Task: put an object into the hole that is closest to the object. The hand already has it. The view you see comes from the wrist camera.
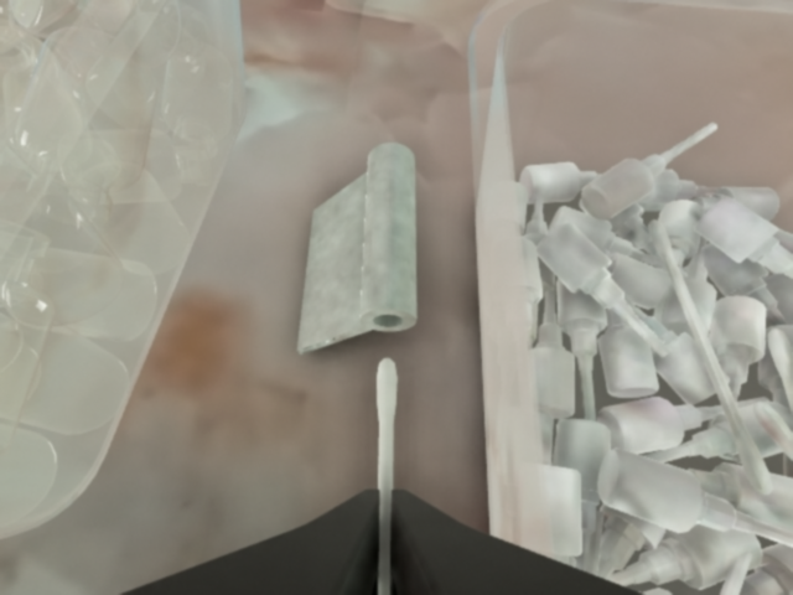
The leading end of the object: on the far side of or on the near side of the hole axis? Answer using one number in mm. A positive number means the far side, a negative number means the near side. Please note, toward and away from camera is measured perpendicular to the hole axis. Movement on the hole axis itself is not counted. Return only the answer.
-3.4

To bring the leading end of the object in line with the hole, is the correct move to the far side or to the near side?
far side

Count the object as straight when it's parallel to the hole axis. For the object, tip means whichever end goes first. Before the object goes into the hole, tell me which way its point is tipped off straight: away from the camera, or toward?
Toward

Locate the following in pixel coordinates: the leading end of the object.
x=387, y=358

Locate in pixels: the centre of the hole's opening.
x=388, y=321

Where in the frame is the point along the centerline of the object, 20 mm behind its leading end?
x=385, y=461

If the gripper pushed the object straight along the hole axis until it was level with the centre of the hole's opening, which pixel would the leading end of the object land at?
x=388, y=314

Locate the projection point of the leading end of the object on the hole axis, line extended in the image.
x=387, y=363
